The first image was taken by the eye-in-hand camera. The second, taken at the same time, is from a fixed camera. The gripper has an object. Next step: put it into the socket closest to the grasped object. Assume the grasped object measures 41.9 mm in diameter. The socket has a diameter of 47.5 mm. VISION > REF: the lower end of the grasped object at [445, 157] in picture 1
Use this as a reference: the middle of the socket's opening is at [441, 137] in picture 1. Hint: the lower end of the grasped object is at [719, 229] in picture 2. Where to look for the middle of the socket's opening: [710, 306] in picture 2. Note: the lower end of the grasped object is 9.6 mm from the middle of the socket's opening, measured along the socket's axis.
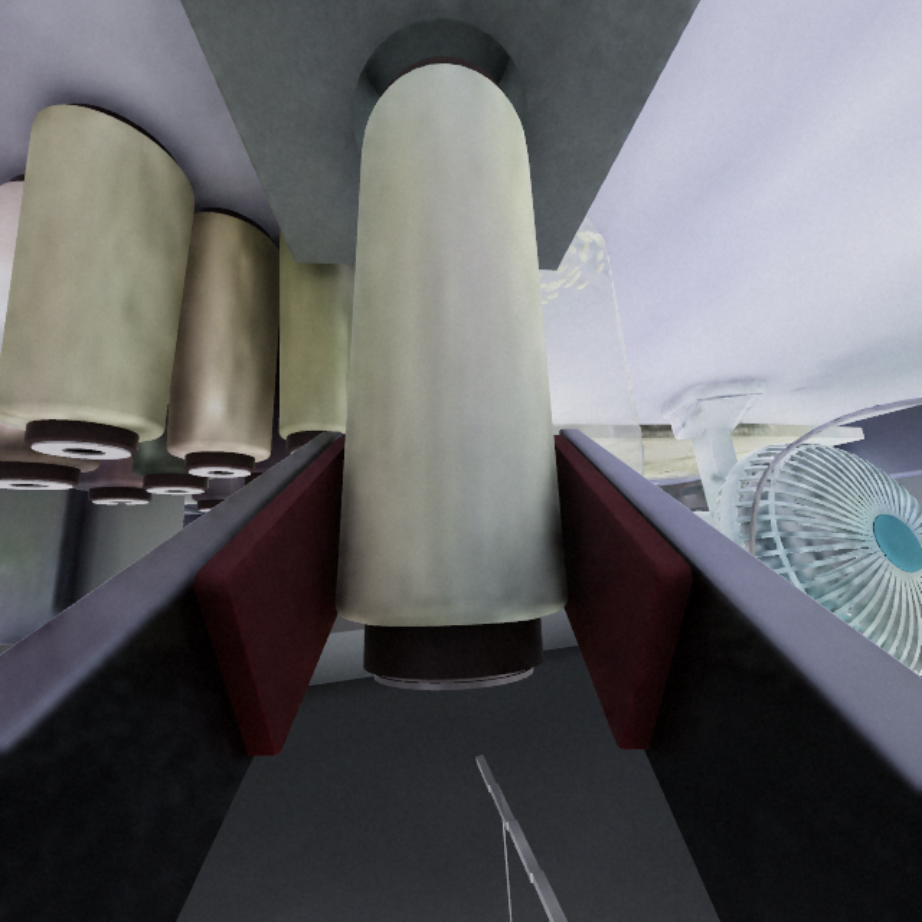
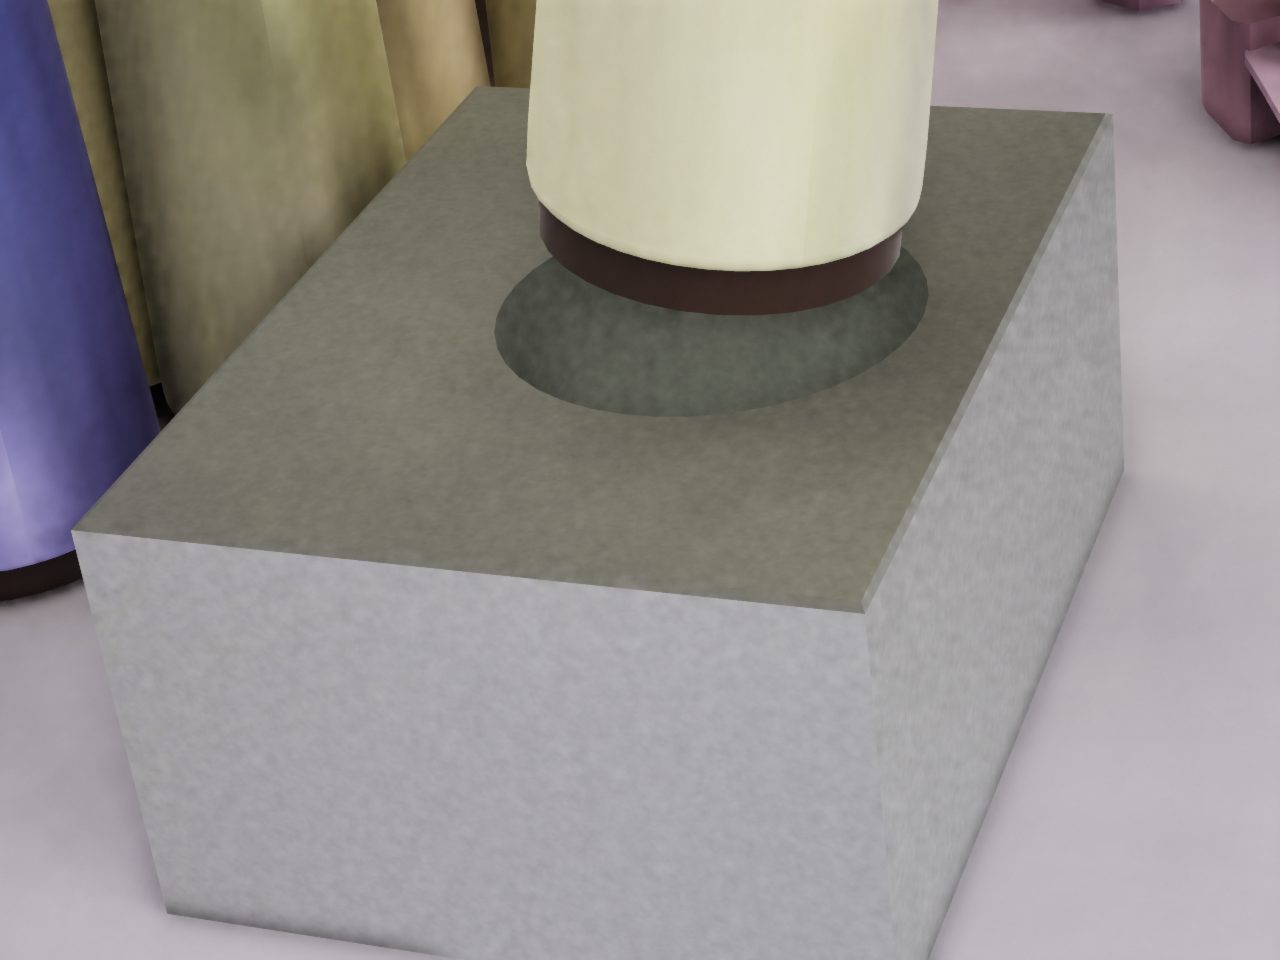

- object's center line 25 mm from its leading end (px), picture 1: [447, 224]
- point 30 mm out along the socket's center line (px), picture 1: [448, 229]
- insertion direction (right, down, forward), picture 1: [-0.07, -0.98, 0.19]
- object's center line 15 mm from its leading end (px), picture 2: [728, 101]
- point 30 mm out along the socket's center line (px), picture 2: [681, 52]
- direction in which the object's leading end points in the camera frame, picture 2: [-0.05, 0.85, 0.52]
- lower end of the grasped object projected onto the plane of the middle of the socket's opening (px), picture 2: [728, 308]
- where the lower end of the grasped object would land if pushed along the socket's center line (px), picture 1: [443, 128]
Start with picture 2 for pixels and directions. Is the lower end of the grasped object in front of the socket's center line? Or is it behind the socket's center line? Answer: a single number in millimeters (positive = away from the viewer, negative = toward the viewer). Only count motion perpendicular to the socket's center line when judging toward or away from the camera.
-1.0
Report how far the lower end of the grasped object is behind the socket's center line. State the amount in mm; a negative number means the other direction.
-1.0
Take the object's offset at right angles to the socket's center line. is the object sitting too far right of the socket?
yes
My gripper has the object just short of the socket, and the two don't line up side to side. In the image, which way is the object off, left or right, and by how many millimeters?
Right, 2.0 mm
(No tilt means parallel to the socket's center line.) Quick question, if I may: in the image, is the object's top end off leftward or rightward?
It is off 9° rightward.
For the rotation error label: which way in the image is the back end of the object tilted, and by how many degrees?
Right, 9°
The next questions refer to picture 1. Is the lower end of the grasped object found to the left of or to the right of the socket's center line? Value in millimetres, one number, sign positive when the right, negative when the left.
+0.5
